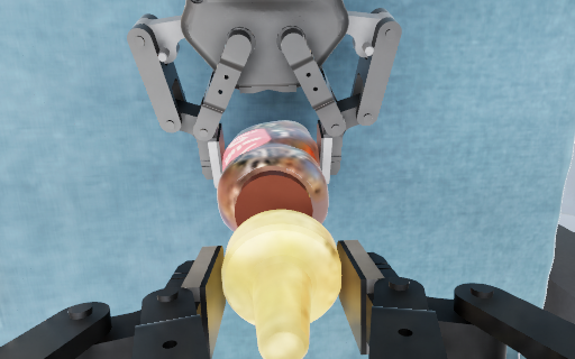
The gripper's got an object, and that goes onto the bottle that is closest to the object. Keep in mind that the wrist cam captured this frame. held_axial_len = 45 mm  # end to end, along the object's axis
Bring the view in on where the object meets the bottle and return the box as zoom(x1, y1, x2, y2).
zoom(170, 119, 410, 359)
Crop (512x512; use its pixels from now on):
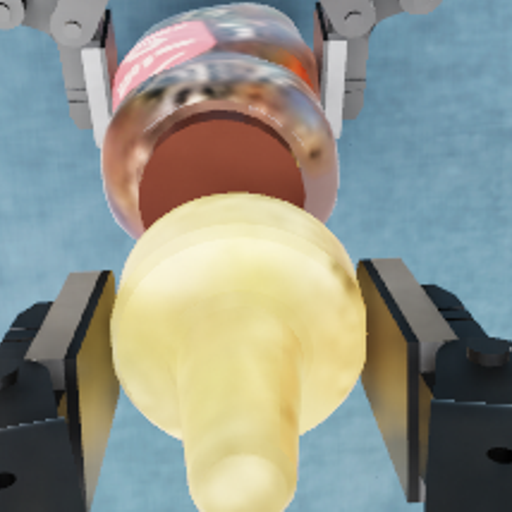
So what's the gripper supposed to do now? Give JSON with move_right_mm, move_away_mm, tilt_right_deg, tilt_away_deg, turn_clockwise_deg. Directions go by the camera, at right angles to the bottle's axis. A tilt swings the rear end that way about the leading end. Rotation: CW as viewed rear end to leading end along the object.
{"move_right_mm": -1.9, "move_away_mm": -3.8, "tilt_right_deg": 1, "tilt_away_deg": -1, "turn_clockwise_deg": 0}
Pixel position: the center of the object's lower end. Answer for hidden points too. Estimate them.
[238, 302]
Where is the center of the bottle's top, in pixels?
[221, 201]
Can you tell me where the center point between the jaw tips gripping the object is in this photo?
[239, 332]
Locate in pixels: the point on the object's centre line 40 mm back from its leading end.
[243, 452]
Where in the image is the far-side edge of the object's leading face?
[244, 405]
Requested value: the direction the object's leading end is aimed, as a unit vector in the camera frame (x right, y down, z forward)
[-0.03, -0.29, 0.96]
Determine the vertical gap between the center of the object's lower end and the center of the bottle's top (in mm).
40.3 mm
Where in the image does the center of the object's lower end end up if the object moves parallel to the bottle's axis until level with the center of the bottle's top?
[231, 216]
